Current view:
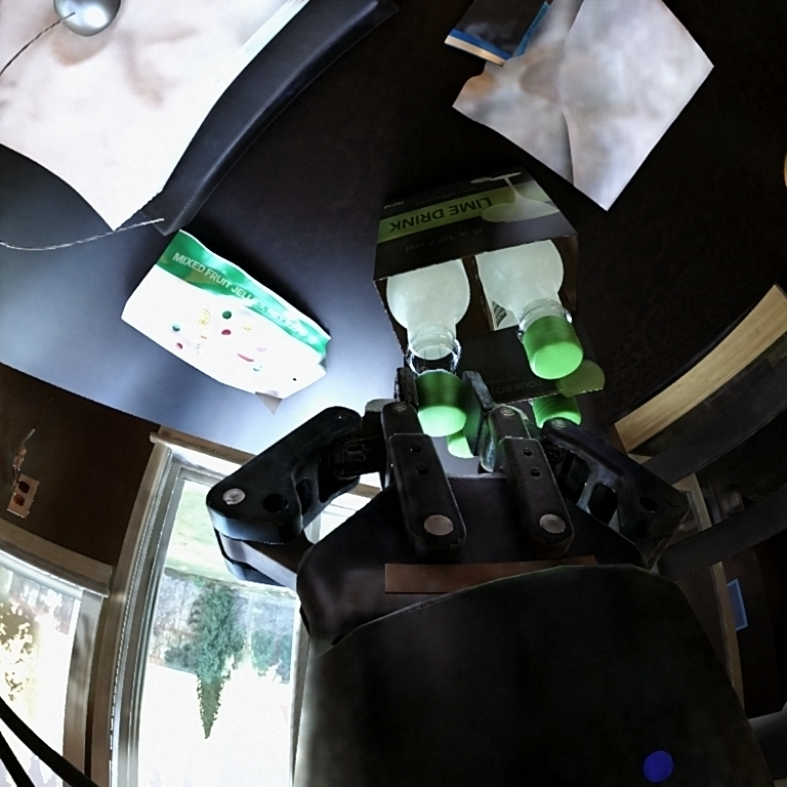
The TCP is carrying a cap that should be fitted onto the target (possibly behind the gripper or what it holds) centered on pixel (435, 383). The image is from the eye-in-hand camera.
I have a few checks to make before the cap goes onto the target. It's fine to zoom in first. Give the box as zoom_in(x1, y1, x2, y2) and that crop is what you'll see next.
zoom_in(370, 340, 480, 450)
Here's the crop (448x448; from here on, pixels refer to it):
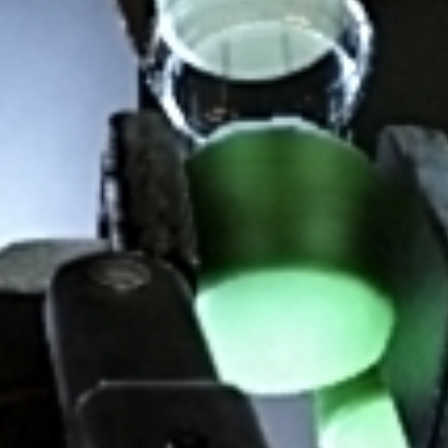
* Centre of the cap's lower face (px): (272, 199)
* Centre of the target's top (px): (269, 177)
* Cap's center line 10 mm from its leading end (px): (277, 273)
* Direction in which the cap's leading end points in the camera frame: [0.01, -0.79, 0.62]
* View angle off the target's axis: 49°
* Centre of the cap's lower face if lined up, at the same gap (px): (272, 214)
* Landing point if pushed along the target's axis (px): (269, 162)
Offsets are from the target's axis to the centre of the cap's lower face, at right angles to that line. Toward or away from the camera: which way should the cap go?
Away from the camera
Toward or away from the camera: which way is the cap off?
Toward the camera
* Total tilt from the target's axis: 2°
